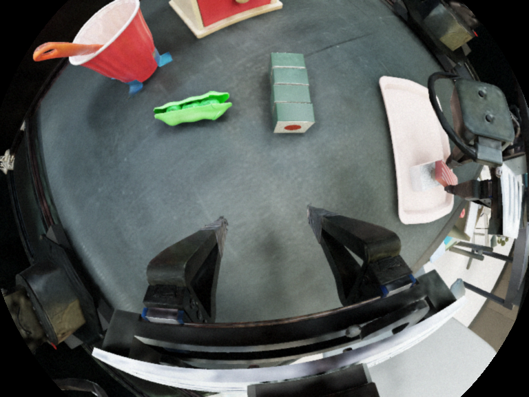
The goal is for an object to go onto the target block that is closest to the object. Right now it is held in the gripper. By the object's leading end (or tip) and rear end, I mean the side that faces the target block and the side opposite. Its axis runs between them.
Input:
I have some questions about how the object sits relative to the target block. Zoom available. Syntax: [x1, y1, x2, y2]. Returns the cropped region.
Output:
[390, 150, 490, 250]
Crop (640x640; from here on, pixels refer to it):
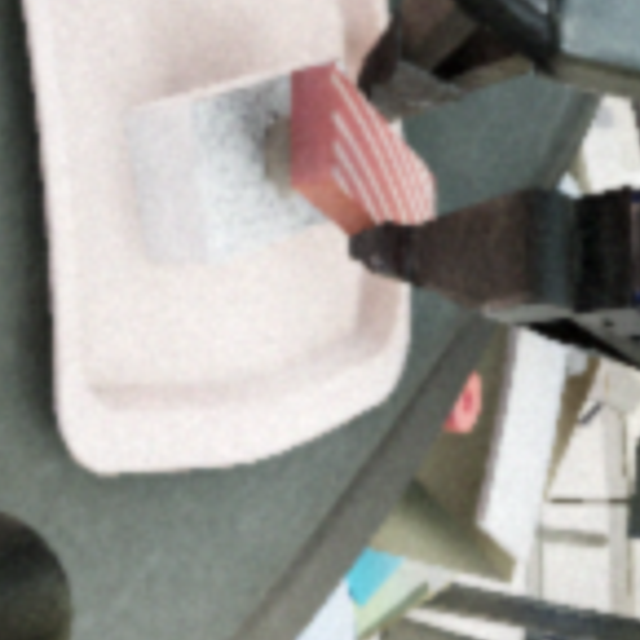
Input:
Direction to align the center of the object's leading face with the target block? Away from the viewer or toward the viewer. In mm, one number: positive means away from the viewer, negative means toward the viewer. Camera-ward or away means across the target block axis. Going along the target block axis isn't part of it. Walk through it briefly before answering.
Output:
Leading end at (347, 183), target block at (289, 157)
Gap along the axis ≈ 15.1 mm
Pushed straight on, it lands at (299, 185)
Its miss has a component of 7.8 px away from the viewer
Scale that way ≈ 2.27 px/mm
Offset = 7.8 / 2.27 = 3.4 mm
So: -3.4
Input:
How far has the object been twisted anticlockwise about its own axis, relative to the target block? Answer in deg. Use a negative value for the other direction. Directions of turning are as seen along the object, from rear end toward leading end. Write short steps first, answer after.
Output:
Across its leading end, its midline runs from (345, 237) to (347, 131)
Matched to the target block, that would run from (353, 237) to (339, 128)
So it's rolled about 27° clockwise
So: -27
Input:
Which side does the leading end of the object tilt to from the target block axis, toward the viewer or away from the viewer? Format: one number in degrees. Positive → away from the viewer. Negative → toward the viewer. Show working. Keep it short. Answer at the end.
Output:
If it were straight, the object would be seen about 56° from end-on
It's seen about 70° from end-on
Its rear end leans 70 - 56 = 14° away from the viewer, so its leading end points toward the viewer
So: -14
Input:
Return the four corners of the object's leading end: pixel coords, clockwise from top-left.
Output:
(285, 70), (395, 181), (392, 278), (285, 186)
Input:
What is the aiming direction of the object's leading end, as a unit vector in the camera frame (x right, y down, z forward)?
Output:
[-0.28, 0.00, 0.96]
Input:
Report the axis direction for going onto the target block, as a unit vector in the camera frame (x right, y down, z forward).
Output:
[-0.05, -0.04, 1.00]
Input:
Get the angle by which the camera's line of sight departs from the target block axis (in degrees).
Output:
54 deg
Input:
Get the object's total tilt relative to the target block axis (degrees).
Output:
14 deg
